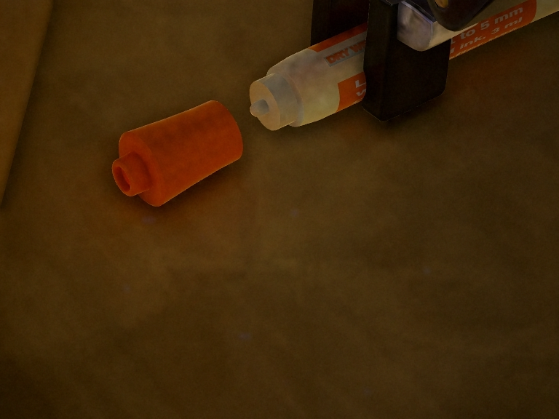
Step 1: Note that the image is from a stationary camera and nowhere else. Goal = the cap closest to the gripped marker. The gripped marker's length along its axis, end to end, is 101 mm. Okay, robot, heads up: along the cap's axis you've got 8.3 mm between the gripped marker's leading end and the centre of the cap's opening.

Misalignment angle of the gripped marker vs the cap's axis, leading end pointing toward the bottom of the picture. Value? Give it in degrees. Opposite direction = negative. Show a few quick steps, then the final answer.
Leading end at (251, 112)
30 mm back along its center line: (350, 67)
If it were straight, that would be at (348, 65)
The difference has a component of 2.3 px toward the bottom of the picture
At about 4.07 px/mm, that's 2.3 / 4.07 = 0.6 mm
Its rear end leans asin(0.6 / 30) = 1° that way, so its leading end points toward the top of the picture
Answer: -1
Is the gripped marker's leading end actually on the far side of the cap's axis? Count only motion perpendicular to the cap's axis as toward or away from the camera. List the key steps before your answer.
Leading end at (251, 112), cap at (223, 130)
Gap along the axis ≈ 8.3 mm
Pushed straight in, it lands at (223, 125)
Its miss has a component of 2.4 px to the near side
Scale that way ≈ 1.94 px/mm
Offset = 2.4 / 1.94 = 1.2 mm
Answer: no
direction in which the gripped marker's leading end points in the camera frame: [-0.81, 0.39, -0.44]
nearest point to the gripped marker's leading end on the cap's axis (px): (251, 117)
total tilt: 2 deg
